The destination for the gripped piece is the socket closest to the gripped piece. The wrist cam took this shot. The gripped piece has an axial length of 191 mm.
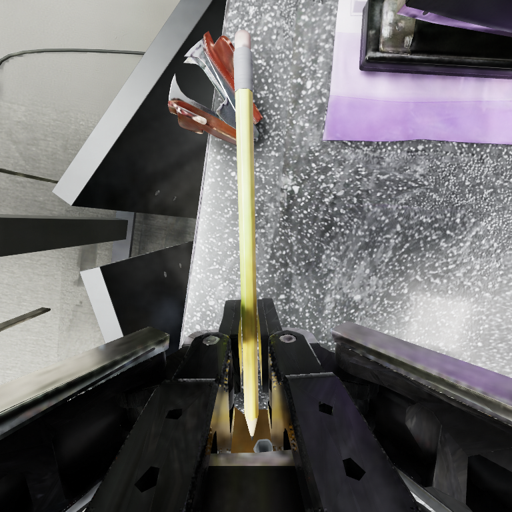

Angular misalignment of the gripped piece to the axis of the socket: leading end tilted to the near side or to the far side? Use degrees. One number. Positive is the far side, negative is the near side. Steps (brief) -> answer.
If it were straight, the gripped piece would be seen about 42° from end-on
It's seen about 41° from end-on
Its back end leans 42 - 41 = 1° to the near side, so its leading end points to the far side
=> 1

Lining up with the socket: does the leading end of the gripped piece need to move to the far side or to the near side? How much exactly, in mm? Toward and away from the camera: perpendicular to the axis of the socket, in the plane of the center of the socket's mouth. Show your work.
Leading end at (252, 440), socket at (264, 448)
Gap along the axis ≈ 1.8 mm
Pushed straight in, it lands at (252, 443)
Its miss has a component of 6.2 px to the far side
Scale that way ≈ 1.88 px/mm
Offset = 6.2 / 1.88 = 3.3 mm
=> 3.3 mm to the near side

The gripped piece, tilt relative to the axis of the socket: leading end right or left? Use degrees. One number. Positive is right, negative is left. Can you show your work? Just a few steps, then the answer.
Leading end at (252, 440)
50 mm back along its center line: (250, 354)
If it were straight, that would be at (248, 354)
The difference has a component of 1.7 px right
At about 1.99 px/mm, that's 1.7 / 1.99 = 0.9 mm
Its back end leans asin(0.9 / 50) = 1° that way, so its leading end points left
=> -1

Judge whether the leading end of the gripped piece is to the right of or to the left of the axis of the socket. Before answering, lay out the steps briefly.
Leading end at (252, 440), socket at (264, 448)
Gap along the axis ≈ 1.8 mm
Pushed straight in, it lands at (252, 443)
Its miss has a component of 11.4 px left
Scale that way ≈ 1.88 px/mm
Offset = 11.4 / 1.88 = 6.1 mm
=> Left

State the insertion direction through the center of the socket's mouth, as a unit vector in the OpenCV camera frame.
[0.04, 0.99, 0.14]

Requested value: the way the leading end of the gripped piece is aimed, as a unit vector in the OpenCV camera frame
[0.02, 0.99, 0.15]
